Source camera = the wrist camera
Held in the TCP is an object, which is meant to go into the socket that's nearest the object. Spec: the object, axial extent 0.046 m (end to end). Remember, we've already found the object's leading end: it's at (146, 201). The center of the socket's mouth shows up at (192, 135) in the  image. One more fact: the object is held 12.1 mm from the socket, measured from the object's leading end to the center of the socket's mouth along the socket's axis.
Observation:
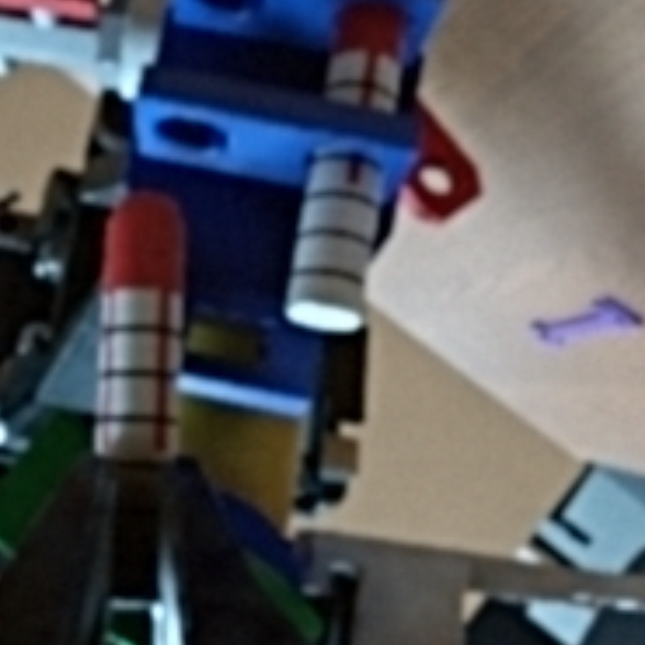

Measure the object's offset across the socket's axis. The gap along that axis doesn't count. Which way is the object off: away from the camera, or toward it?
toward

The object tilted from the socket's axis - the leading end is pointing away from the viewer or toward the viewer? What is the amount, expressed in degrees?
0°

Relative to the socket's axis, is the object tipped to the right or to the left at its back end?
right

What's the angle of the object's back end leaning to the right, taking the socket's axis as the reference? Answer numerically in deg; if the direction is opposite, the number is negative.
10

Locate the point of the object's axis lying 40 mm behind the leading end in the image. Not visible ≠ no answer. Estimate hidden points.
(134, 544)

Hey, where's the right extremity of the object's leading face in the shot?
(179, 202)

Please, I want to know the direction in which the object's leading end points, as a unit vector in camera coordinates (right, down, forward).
[0.03, -0.98, 0.21]

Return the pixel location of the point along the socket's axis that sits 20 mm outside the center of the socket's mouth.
(160, 282)

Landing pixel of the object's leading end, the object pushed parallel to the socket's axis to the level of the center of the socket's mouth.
(167, 110)
